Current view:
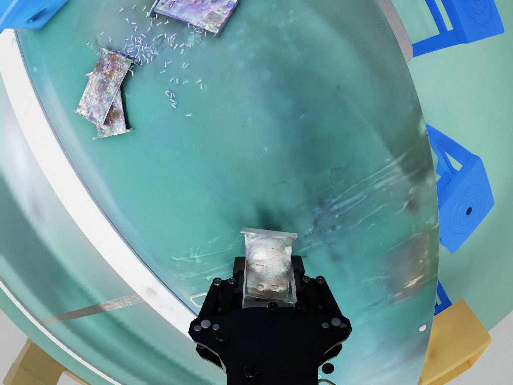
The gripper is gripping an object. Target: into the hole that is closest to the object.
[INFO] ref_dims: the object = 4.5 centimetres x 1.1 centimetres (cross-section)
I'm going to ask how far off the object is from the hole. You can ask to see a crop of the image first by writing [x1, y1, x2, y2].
[200, 220, 330, 350]
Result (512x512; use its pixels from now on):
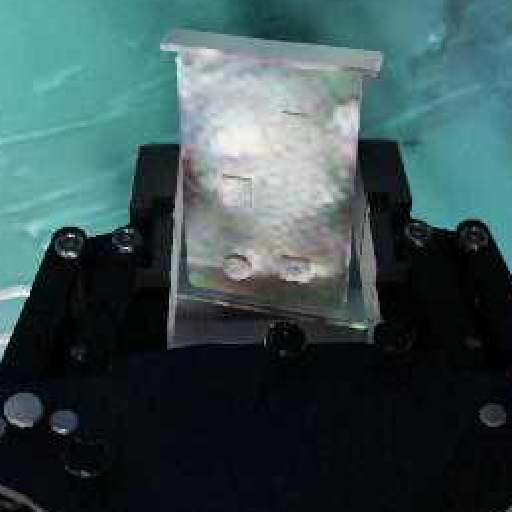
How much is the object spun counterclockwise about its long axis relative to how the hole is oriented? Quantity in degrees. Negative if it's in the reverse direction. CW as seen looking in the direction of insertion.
-16
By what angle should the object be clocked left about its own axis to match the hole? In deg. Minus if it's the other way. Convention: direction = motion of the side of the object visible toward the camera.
-16
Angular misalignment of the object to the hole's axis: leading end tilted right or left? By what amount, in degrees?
left, 1°
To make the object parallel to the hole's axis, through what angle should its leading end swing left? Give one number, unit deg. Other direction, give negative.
-1
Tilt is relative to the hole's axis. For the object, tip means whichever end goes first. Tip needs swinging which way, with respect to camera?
Away from the camera.
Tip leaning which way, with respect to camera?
Toward the camera.
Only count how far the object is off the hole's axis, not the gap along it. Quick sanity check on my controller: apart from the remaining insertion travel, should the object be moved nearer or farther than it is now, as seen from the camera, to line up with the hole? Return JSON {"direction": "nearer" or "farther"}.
{"direction": "farther"}
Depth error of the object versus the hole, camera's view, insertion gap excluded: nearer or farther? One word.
nearer
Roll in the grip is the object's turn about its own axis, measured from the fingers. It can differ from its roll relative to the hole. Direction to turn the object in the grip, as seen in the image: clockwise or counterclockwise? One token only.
counterclockwise
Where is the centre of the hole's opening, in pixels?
(251, 316)
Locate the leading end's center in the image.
(268, 296)
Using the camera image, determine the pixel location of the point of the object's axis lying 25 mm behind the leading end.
(269, 211)
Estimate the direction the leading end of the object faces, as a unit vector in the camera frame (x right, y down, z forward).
[0.02, 0.94, 0.34]
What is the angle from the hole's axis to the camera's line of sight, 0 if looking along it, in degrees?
40°
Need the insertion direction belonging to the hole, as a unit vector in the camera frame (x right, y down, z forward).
[0.04, 0.91, 0.40]
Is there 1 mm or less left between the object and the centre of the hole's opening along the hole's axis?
no
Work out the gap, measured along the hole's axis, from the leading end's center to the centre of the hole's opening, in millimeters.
9.4 mm
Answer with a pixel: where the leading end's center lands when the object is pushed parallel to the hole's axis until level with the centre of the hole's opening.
(268, 323)
